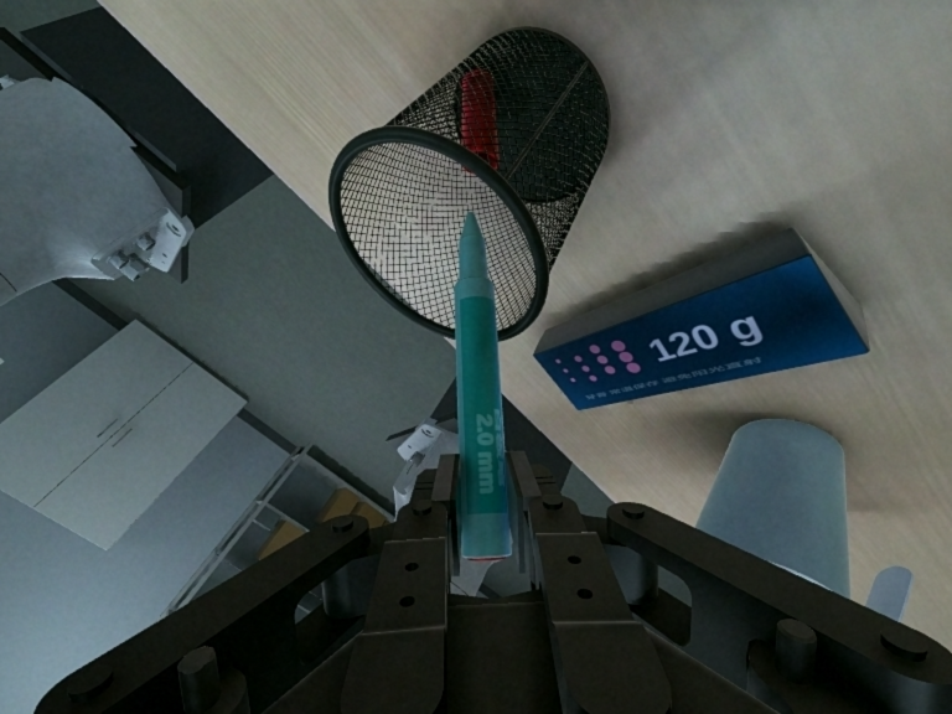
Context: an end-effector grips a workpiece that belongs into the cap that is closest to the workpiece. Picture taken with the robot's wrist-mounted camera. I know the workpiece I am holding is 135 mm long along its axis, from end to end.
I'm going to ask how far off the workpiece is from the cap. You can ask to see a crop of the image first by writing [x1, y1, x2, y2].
[370, 120, 530, 280]
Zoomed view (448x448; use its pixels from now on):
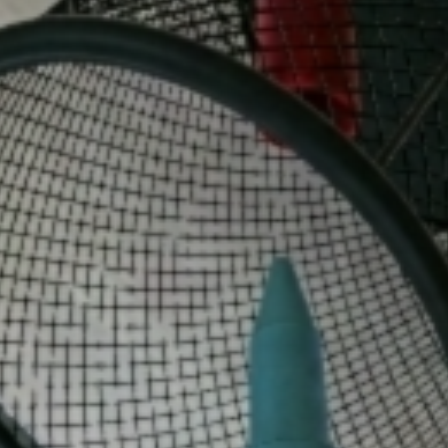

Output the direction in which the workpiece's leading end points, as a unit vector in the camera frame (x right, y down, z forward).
[-0.04, -0.94, 0.34]

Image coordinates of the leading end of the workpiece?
[281, 261]

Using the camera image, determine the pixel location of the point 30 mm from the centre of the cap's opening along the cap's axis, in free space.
[313, 297]

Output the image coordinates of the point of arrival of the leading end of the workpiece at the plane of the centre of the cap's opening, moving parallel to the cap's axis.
[278, 125]

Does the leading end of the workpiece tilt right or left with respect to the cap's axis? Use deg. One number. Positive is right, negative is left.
-1

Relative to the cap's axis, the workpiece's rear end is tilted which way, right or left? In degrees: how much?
Right, 1°

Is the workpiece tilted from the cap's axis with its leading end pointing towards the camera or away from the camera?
Away

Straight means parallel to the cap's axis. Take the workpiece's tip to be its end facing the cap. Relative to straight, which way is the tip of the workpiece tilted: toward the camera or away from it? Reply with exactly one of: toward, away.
away

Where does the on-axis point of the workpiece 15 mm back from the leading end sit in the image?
[285, 345]

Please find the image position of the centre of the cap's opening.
[308, 122]
